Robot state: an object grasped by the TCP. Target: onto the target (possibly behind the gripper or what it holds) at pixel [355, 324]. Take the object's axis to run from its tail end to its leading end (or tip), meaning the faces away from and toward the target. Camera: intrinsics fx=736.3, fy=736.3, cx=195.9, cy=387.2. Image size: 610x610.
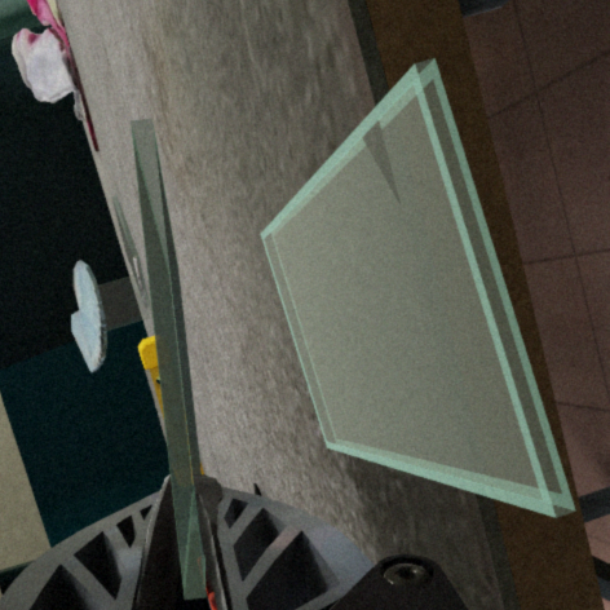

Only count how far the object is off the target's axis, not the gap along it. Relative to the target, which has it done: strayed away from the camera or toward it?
away
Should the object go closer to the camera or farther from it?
Closer
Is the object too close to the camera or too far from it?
Too far
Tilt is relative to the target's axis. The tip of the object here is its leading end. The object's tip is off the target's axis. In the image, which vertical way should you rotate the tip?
Up
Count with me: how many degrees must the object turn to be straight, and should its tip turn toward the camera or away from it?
6 degrees, away from the camera.
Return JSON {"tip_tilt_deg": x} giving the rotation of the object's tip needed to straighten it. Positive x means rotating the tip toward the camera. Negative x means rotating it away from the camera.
{"tip_tilt_deg": -6}
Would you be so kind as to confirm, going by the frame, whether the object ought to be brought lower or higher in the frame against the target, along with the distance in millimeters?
Lower, 1 mm
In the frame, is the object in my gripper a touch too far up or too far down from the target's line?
up
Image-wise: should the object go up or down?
Down
